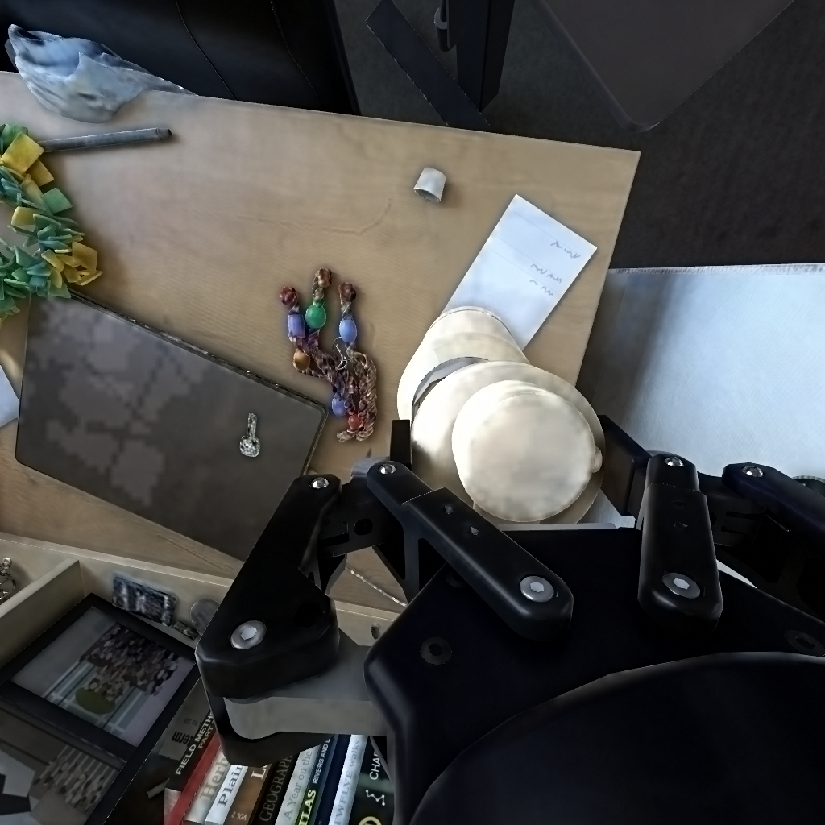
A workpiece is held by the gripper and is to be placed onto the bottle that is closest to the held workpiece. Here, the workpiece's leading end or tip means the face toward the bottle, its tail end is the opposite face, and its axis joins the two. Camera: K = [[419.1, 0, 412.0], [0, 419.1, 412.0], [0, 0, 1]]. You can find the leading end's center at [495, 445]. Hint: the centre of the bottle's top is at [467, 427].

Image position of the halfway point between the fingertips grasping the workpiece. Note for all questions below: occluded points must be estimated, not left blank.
[493, 432]
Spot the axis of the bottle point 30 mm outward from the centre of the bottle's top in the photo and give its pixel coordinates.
[467, 449]
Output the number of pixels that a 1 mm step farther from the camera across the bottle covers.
1.7
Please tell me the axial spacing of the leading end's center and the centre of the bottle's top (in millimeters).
53 mm
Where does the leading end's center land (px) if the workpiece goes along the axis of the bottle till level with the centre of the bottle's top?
[488, 406]
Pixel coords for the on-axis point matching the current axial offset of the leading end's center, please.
[467, 471]
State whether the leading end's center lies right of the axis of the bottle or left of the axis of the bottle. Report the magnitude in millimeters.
right, 12 mm
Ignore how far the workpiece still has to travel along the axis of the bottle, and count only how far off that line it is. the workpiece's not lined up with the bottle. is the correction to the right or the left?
to the left
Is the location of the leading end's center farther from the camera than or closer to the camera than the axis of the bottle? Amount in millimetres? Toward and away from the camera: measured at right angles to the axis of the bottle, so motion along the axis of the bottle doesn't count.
closer, 11 mm
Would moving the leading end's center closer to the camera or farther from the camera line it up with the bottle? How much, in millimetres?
farther, 11 mm
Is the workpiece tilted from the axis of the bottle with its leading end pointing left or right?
left
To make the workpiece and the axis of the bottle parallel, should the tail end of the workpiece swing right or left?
left
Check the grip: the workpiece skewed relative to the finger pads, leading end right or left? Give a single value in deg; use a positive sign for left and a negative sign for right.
-1
